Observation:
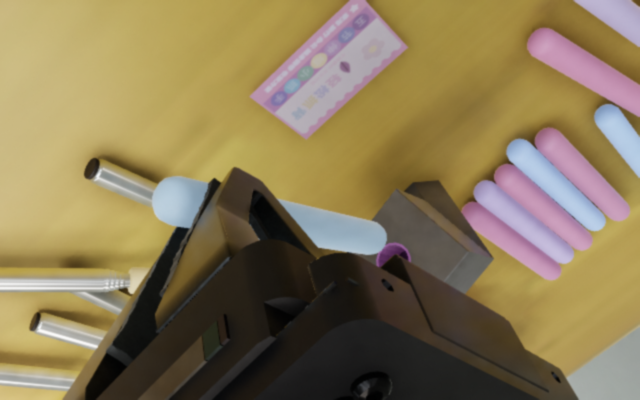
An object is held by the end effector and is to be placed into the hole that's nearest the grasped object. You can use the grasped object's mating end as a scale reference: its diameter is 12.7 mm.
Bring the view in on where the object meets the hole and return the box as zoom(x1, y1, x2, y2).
zoom(310, 140, 530, 360)
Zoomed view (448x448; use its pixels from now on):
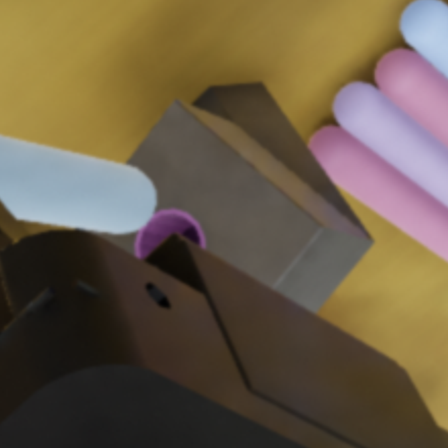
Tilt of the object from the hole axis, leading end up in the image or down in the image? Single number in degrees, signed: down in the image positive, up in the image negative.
-2
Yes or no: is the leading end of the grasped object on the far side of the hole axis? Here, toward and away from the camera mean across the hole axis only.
No
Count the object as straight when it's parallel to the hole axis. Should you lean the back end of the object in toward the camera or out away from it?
toward
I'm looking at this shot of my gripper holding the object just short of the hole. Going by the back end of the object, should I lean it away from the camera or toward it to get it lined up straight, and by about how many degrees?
Toward the camera, 4°
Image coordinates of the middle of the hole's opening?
[169, 247]
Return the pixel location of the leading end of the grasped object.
[130, 201]
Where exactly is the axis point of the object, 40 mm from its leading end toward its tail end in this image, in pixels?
[8, 177]
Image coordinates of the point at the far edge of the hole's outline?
[139, 240]
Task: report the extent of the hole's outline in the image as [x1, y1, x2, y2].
[139, 213, 201, 281]
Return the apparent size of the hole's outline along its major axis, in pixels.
68 px
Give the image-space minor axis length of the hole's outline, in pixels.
62 px
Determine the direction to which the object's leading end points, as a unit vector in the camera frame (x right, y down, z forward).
[0.56, 0.14, 0.82]
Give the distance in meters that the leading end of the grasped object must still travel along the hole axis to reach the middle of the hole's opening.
0.034 m
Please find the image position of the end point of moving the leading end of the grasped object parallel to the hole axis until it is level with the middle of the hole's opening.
[203, 219]
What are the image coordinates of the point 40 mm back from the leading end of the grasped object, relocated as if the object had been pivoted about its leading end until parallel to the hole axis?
[22, 173]
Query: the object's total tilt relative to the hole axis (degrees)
4°
